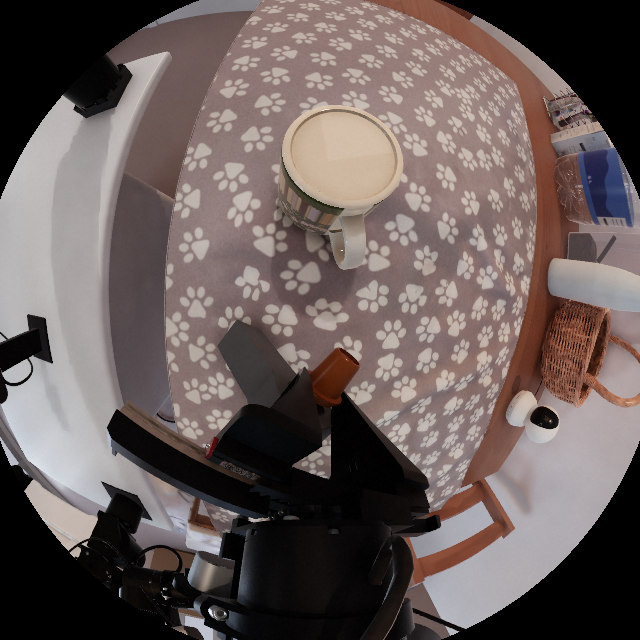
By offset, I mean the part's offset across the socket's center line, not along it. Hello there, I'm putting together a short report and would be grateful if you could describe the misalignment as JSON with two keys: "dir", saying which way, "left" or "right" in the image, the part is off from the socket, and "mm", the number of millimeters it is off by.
{"dir": "right", "mm": 3.1}

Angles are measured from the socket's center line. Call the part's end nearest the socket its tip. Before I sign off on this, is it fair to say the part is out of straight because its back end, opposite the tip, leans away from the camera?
No

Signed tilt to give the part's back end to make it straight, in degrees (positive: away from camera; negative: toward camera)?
+6°

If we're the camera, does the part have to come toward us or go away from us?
away from us
